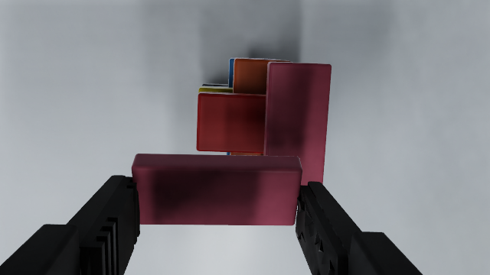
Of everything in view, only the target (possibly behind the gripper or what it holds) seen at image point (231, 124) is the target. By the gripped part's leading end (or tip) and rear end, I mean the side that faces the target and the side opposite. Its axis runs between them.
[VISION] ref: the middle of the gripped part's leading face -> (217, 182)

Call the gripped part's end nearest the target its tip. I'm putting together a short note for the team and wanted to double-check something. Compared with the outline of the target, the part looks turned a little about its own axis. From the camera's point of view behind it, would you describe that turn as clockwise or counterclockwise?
Counterclockwise
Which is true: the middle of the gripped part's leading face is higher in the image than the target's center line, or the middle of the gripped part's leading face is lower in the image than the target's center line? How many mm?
Lower, 11.3 mm
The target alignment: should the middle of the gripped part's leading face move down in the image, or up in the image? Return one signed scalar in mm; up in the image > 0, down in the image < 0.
11.3
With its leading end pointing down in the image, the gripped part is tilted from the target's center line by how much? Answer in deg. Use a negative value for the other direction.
-19
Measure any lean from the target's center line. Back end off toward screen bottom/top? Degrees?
Toward screen bottom, 19°
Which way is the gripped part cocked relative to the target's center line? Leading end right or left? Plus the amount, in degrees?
Right, 2 degrees
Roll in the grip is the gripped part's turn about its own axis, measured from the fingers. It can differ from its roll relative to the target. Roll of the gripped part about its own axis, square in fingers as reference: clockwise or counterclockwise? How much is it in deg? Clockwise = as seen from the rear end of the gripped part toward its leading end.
Counterclockwise, 1 degree
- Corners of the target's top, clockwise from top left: (197, 92), (267, 96), (263, 154), (195, 152)
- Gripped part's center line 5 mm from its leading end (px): (217, 194)
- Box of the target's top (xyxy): [195, 92, 267, 154]
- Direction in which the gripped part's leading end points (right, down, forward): [-0.04, -0.53, 0.85]
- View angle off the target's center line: 11 degrees
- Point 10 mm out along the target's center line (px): (232, 130)
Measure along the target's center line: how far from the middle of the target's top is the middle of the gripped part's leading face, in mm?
Unclear when looking along the axis: about 24 to 39 mm. A look from the side would help.
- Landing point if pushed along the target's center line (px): (217, 157)
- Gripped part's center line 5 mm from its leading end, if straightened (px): (217, 189)
